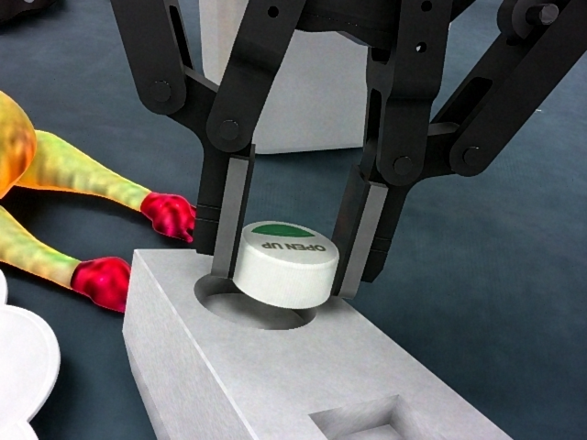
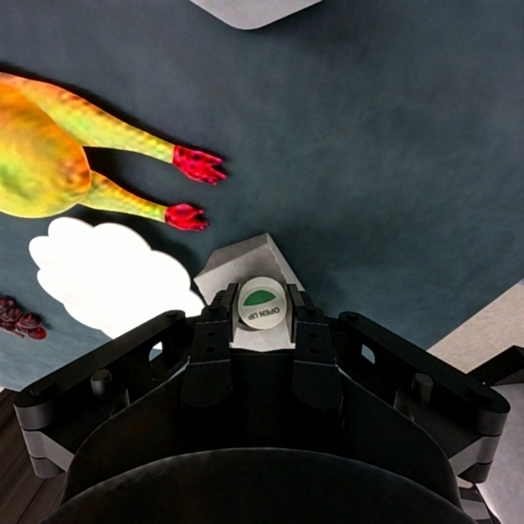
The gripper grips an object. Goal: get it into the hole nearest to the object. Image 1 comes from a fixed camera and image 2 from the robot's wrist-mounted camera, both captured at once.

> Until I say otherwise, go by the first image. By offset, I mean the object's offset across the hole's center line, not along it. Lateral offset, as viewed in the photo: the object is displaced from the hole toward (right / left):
Right

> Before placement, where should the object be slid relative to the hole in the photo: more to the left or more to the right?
It should be slid more to the left.

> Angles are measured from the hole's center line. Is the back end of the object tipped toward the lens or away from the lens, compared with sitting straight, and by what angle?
Toward the lens, 4°

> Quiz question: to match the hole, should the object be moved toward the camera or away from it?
Toward it

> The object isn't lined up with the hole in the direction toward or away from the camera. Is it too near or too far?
Too far

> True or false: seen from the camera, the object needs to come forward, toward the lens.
True
